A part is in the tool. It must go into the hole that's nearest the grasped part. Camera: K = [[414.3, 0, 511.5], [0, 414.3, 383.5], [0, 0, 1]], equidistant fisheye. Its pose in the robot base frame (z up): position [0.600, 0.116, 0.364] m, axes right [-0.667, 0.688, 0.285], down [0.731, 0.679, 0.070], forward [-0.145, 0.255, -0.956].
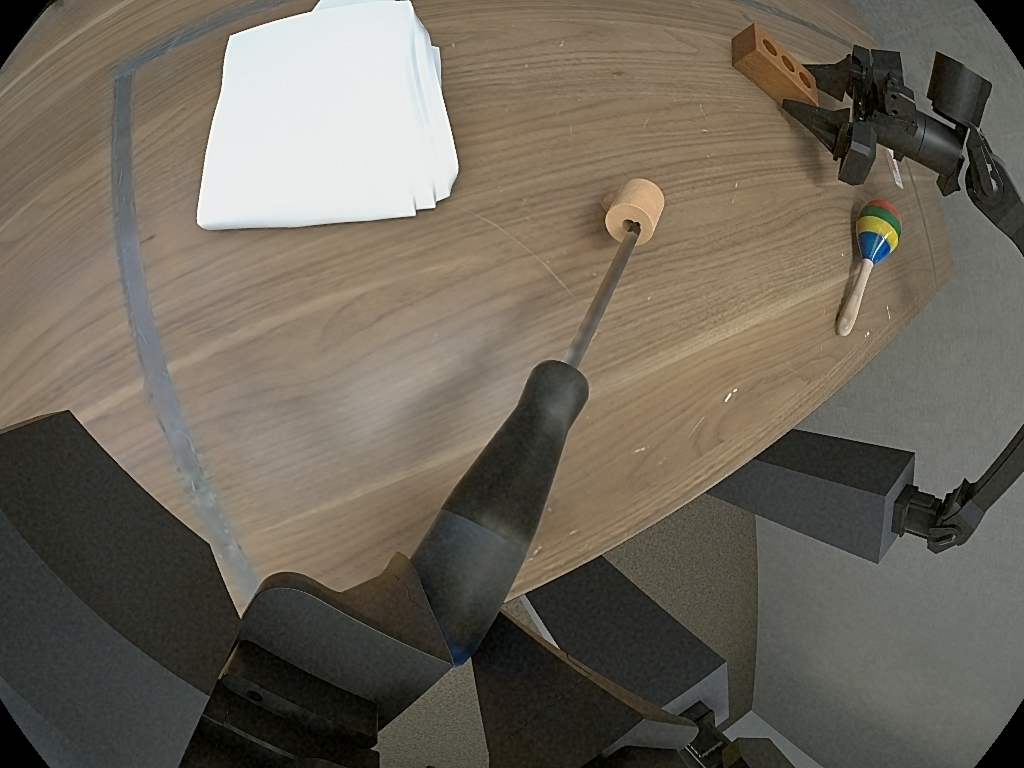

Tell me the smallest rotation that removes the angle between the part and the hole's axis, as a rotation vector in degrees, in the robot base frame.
[0, 0, 0]
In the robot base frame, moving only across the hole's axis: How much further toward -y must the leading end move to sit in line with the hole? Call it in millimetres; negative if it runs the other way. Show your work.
Move to the right ≈ -3.9 mm, along [-0.24, 0.90, 0.37]
Move away from the viewer ≈ 4.8 mm, along [0.29, 0.43, -0.85]
y: -3.9 × 0.9 + 4.8 × 0.43 = -1.4 mm
Answer: 1.4
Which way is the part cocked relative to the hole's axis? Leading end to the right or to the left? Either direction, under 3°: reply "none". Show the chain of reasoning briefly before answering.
Leading end at [637, 223]
50 mm back along its center line: [611, 279]
If it were straight, that would be at [611, 279]
The difference has a component of 0.2 px to the right
At about 2.19 px/mm, that's 0.2 / 2.19 = 0.1 mm
Its back end leans asin(0.1 / 50) = 0° that way
Answer: none
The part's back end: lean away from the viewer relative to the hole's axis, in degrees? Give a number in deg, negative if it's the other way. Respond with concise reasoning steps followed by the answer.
Leading end at [637, 223]
50 mm back along its center line: [611, 279]
If it were straight, that would be at [611, 279]
The difference has a component of 0.3 px away from the viewer
At about 1.56 px/mm, that's 0.3 / 1.56 = 0.2 mm
Its back end leans asin(0.2 / 50) = 0° that way
Answer: 0
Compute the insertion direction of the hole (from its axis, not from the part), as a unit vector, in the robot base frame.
[-0.93, -0.10, -0.37]
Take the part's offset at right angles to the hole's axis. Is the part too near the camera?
Yes
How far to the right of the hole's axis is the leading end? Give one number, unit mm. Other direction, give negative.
3.9
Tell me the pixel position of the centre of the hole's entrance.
[628, 225]
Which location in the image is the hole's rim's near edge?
[631, 220]
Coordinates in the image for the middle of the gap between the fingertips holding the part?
[446, 589]
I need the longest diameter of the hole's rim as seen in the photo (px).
15 px
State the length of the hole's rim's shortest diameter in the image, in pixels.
12 px
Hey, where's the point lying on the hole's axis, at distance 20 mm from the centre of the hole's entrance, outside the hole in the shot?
[619, 245]
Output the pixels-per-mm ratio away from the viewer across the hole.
1.4
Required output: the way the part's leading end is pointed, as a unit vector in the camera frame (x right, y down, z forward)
[0.44, -0.77, 0.46]
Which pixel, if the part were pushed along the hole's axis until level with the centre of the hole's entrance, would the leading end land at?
[638, 222]
